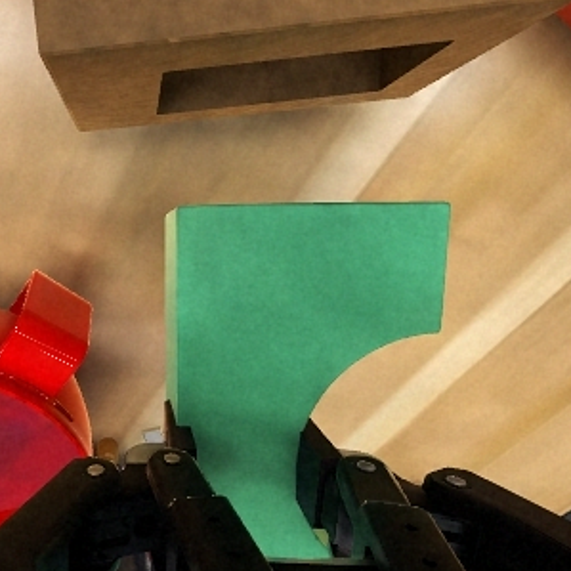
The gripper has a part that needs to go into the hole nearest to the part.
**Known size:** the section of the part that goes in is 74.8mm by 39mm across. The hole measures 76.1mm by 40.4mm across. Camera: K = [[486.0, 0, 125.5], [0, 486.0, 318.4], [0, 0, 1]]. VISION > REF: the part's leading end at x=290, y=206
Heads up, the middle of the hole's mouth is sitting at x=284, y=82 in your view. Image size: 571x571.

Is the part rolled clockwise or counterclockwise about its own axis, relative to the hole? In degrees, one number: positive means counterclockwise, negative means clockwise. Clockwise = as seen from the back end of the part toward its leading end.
-1.6
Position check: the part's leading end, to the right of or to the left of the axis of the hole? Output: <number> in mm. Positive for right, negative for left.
0.1
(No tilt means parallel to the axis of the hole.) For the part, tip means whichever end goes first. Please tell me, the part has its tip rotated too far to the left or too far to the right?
Too far to the right.
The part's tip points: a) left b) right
b
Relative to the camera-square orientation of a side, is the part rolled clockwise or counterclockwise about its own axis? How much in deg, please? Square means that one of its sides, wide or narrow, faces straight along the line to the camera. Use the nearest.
Clockwise, 18.5°
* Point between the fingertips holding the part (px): x=229, y=427
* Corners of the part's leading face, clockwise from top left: x=165, y=212, x=176, y=203, x=453, y=198, x=379, y=208
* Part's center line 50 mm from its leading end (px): x=285, y=364
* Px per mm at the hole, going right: 3.5
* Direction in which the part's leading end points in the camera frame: [-0.02, -0.99, -0.15]
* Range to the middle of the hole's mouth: 17.0 cm
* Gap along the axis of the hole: 36.8 mm
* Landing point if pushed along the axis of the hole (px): x=284, y=81
